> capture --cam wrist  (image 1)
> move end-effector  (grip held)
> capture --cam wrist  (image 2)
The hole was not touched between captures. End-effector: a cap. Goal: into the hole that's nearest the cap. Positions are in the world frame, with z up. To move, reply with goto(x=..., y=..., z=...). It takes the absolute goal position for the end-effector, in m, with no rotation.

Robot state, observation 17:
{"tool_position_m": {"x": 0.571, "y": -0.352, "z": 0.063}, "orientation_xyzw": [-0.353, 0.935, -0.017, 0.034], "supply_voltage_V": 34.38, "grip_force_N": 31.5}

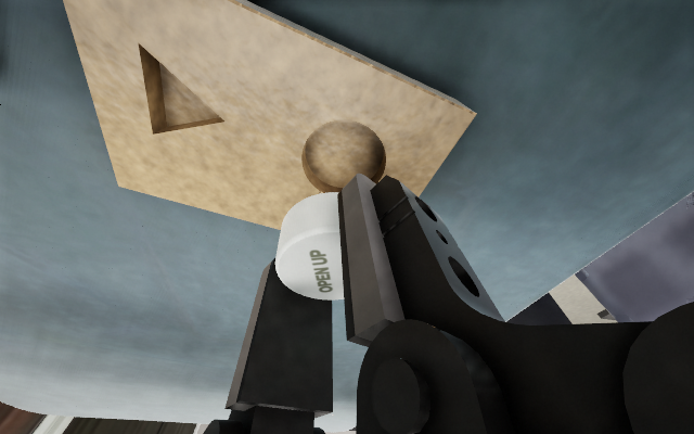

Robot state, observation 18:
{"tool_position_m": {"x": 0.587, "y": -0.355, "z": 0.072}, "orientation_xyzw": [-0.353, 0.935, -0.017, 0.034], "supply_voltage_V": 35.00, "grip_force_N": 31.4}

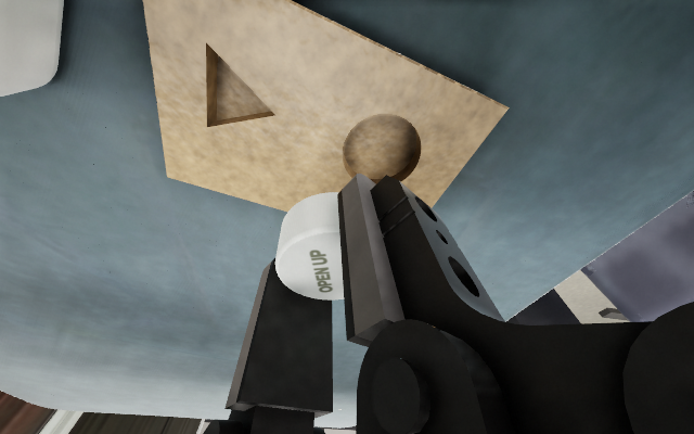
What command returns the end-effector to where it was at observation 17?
goto(x=0.571, y=-0.352, z=0.063)
